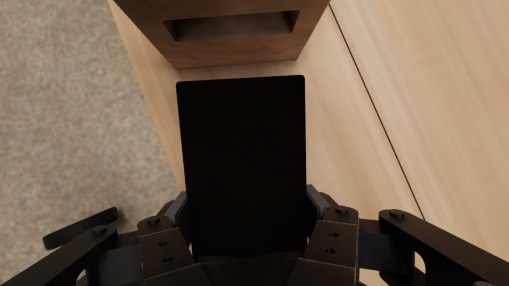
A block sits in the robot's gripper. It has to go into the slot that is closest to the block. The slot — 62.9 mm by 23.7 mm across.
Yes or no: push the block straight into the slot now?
No. Swing the block's tail end 14 degrees to the near side, pivoting on its leading end. Shift the block 1.9 mm left and 4.7 mm to the near side. Then push it straight in.
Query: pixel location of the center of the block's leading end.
(240, 78)
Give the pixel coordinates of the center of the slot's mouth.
(232, 27)
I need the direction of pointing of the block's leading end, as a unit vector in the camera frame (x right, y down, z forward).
[-0.05, -0.98, -0.17]
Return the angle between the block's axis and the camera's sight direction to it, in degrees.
88 degrees
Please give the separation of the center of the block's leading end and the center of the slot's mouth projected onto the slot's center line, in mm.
24.7 mm
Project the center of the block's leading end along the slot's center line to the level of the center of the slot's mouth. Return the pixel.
(236, 31)
